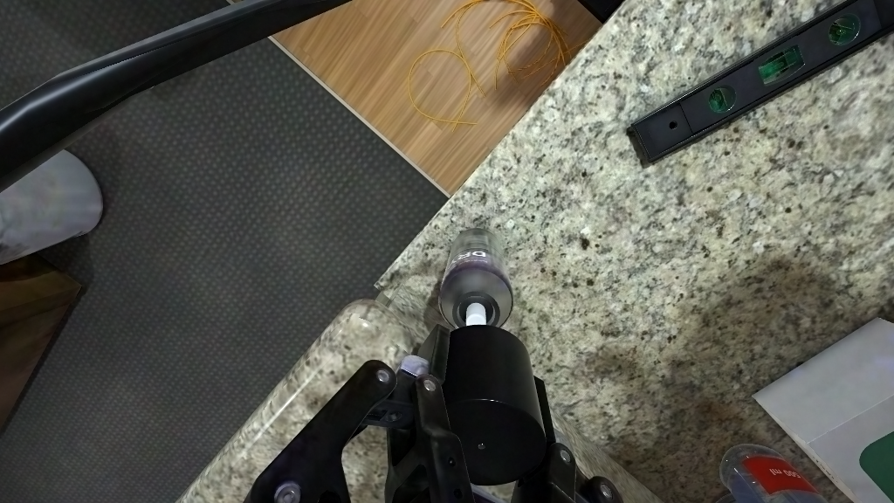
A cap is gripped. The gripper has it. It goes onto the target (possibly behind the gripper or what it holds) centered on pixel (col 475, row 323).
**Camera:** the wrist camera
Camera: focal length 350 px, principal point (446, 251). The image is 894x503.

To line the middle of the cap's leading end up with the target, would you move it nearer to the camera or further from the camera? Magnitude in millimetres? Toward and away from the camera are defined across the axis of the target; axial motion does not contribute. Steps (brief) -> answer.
Leading end at (480, 364), target at (475, 323)
Gap along the axis ≈ 27.0 mm
Pushed straight on, it lands at (479, 338)
Its miss has a component of 14.8 px further from the camera
Scale that way ≈ 1.53 px/mm
Offset = 14.8 / 1.53 = 9.7 mm
So: 9.7 mm nearer
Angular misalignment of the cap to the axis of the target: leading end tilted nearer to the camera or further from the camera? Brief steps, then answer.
If it were straight, the cap would be seen about 33° from end-on
It's seen about 42° from end-on
Its tail end leans 42 - 33 = 9° further from the camera, so its leading end points nearer to the camera
So: Nearer
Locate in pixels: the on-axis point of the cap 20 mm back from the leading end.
(481, 394)
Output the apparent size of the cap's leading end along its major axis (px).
99
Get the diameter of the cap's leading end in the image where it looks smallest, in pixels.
76
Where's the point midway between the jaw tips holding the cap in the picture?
(481, 359)
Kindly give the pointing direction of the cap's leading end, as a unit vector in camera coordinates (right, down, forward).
[0.07, -0.42, 0.91]
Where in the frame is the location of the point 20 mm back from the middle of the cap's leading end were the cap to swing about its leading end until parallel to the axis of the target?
(480, 389)
